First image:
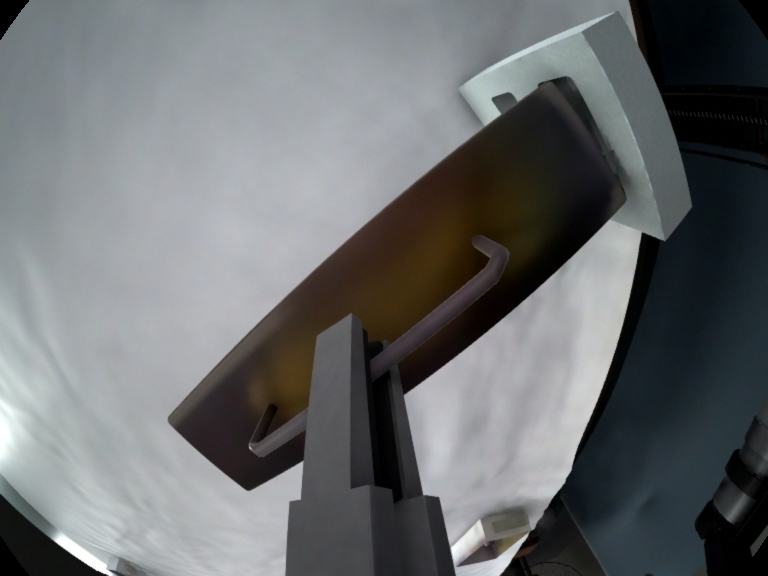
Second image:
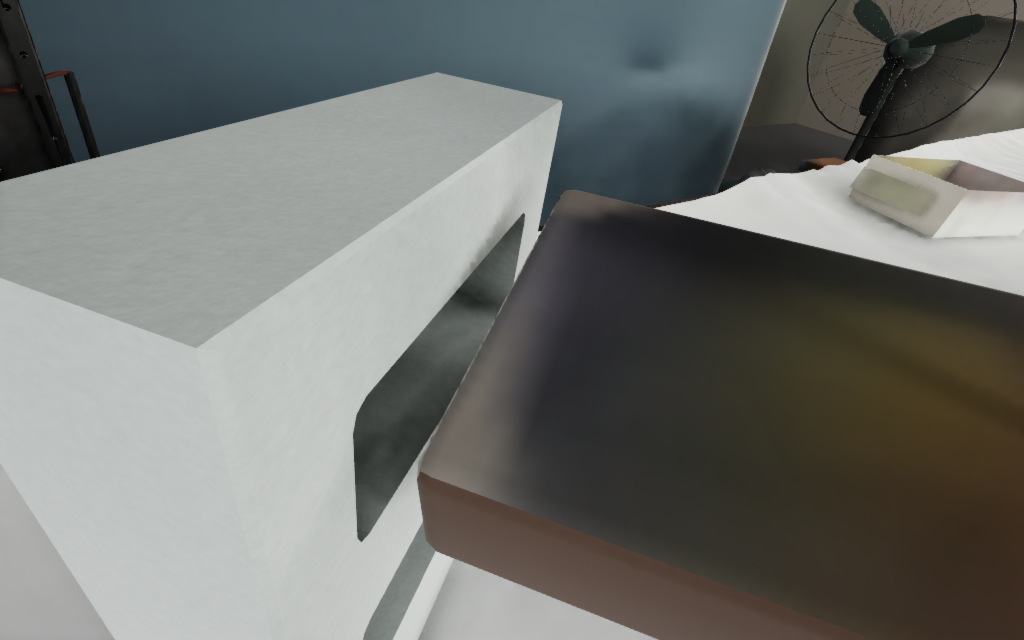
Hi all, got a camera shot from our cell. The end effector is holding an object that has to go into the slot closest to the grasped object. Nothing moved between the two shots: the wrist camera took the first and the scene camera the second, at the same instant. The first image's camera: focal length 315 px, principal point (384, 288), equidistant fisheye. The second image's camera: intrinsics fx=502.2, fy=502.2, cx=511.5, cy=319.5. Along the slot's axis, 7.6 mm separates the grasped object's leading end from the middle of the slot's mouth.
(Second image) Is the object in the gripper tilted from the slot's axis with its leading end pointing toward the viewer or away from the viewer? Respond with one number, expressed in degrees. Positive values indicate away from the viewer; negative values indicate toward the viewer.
+1
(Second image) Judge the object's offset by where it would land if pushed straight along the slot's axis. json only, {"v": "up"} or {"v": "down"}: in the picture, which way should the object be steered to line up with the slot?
{"v": "down"}
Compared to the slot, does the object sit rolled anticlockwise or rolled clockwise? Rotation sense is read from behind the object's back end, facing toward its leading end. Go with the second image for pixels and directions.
Anticlockwise
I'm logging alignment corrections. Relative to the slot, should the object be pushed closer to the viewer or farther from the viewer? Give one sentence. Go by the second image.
It should be pushed farther from the viewer.
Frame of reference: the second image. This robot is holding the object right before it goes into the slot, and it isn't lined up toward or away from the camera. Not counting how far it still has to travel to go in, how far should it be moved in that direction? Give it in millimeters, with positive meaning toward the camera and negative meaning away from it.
-7 mm
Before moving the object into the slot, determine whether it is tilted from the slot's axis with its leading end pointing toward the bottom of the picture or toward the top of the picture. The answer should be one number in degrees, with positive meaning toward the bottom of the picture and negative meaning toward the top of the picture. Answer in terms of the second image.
+1
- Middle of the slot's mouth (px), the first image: (585, 141)
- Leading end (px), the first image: (582, 143)
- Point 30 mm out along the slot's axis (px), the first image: (543, 177)
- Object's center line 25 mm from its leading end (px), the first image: (545, 175)
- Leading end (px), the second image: (503, 335)
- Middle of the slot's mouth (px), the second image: (461, 341)
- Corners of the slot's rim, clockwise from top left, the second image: (526, 208), (508, 310), (357, 551), (352, 413)
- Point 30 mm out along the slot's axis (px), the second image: (641, 399)
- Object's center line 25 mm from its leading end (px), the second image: (671, 386)
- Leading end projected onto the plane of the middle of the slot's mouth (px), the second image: (456, 320)
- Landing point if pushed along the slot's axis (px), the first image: (592, 134)
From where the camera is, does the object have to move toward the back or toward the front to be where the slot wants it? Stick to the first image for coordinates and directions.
back
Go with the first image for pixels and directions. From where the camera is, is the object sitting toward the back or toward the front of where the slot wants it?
front
